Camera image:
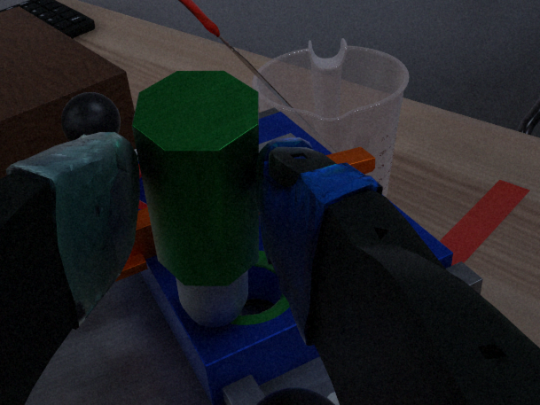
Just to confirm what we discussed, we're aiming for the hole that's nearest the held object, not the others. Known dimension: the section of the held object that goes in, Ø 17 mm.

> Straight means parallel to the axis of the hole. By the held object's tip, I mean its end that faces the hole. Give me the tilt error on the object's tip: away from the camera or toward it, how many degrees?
Away from the camera, 11.5°
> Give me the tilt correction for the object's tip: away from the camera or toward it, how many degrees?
Toward the camera, 11.5°
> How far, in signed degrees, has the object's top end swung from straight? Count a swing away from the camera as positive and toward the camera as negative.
-11.5°
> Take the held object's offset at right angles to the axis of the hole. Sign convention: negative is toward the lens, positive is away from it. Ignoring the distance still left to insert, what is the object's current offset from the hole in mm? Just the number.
-6.4
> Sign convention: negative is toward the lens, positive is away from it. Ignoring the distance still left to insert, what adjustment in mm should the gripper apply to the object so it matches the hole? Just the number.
6.4
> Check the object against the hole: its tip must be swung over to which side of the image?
Right
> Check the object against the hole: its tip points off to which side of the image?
Left
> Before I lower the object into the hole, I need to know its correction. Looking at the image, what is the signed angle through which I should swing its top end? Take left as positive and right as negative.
2.8°
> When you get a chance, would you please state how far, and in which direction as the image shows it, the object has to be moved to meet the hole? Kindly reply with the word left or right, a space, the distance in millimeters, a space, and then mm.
right 8.9 mm
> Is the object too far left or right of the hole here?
left
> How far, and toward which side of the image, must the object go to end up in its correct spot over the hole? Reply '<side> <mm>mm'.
right 8.9mm
